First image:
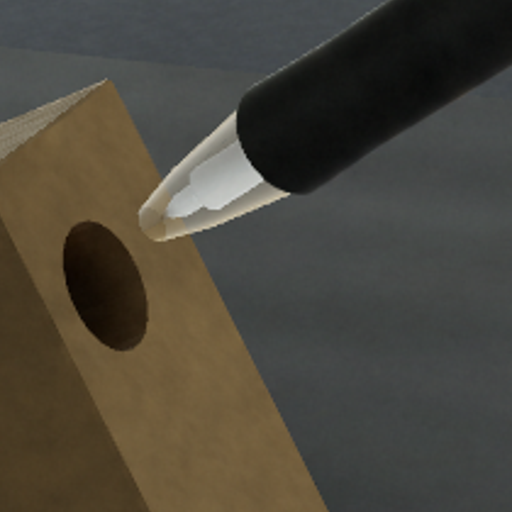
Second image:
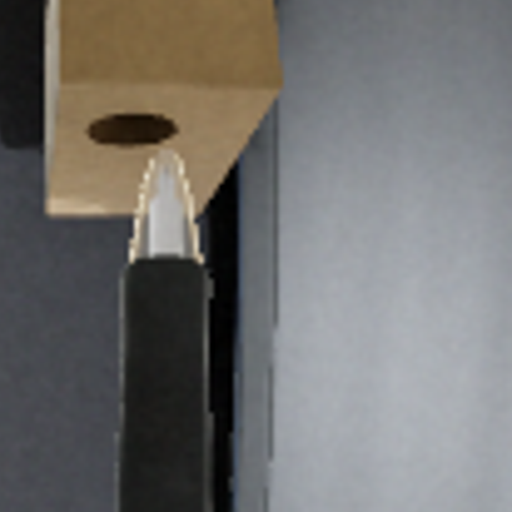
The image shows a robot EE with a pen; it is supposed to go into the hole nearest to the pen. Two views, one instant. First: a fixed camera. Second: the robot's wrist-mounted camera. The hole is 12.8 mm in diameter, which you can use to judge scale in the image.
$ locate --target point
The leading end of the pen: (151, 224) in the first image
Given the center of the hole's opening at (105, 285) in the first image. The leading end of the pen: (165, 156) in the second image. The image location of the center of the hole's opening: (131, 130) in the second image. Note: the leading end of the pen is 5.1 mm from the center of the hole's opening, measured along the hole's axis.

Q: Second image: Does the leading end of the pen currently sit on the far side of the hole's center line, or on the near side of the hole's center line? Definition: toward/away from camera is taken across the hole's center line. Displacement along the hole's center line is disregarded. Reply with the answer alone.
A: Near side
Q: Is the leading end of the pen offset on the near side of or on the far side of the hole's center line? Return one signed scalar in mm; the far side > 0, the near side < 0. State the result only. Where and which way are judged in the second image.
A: -2.5
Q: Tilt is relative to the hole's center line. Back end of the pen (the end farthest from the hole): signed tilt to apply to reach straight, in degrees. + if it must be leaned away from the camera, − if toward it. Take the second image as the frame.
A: 10°
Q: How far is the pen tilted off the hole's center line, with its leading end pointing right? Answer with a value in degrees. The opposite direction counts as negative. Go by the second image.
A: +2
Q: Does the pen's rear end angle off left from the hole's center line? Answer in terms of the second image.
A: Yes
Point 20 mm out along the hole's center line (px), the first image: (276, 217)
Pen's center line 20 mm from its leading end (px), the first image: (298, 129)
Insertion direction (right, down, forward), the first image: [-0.79, 0.30, 0.53]
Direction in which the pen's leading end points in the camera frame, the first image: [-0.68, 0.42, 0.60]
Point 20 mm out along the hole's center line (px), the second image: (137, 267)
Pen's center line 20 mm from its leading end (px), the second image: (165, 292)
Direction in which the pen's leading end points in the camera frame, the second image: [0.03, -0.97, 0.25]
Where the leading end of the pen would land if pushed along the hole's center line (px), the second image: (163, 122)
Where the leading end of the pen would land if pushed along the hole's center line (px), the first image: (109, 241)
